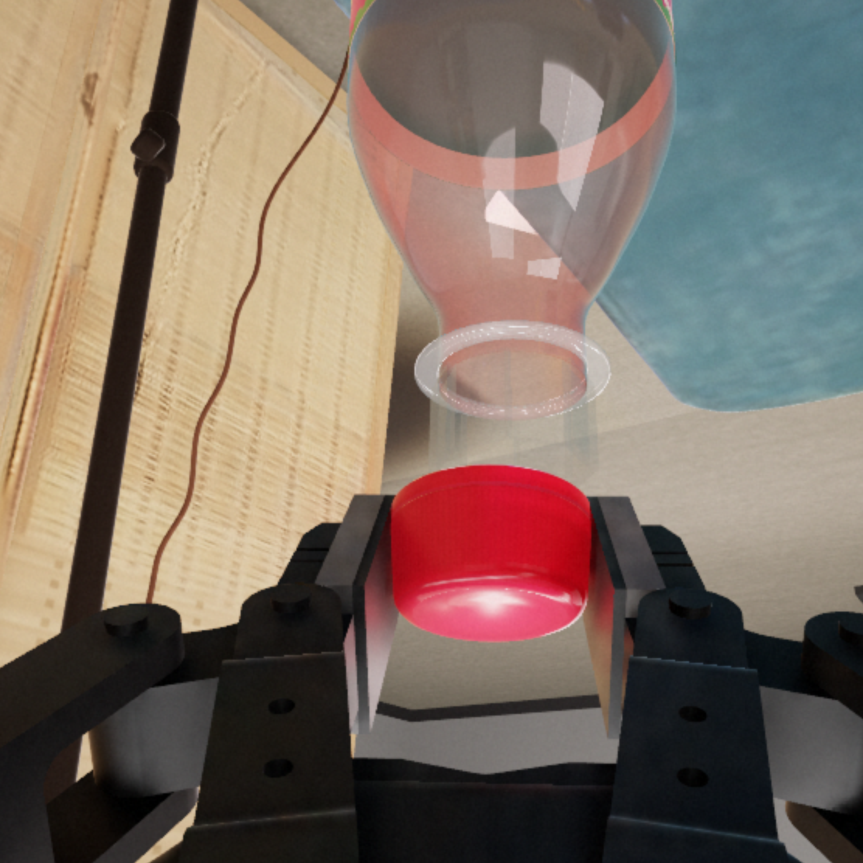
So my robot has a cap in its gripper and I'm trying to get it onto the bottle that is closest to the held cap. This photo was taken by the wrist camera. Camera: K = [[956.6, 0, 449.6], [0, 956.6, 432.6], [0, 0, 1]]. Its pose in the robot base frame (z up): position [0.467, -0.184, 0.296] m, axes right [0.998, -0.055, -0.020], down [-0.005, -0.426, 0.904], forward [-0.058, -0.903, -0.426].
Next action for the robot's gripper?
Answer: Swing the cap's back end 5° away from the camera, pivoting on its leading end. Move the cap 0.0035 m right and 0.0069 m toward the camera. Then slide it straight on.
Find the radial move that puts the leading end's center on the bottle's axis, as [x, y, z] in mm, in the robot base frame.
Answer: [3.6, 6.9, 0.0]
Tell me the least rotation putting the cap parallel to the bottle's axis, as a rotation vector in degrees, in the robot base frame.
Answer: [5, 0, 0]
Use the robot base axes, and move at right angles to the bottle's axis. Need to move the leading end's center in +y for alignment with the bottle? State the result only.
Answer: yes
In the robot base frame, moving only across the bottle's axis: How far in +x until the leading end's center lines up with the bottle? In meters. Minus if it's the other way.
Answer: 0.0036
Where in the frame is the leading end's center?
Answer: [490, 509]
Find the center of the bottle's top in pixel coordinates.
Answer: [513, 471]
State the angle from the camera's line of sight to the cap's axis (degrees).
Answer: 64°
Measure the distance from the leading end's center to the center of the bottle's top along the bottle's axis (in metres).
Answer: 0.0037 m
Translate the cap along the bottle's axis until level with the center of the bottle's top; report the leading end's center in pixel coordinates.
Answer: [490, 488]
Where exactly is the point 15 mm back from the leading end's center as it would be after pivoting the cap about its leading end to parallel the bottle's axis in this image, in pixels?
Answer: [490, 601]
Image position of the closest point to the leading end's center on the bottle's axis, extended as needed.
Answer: [513, 493]
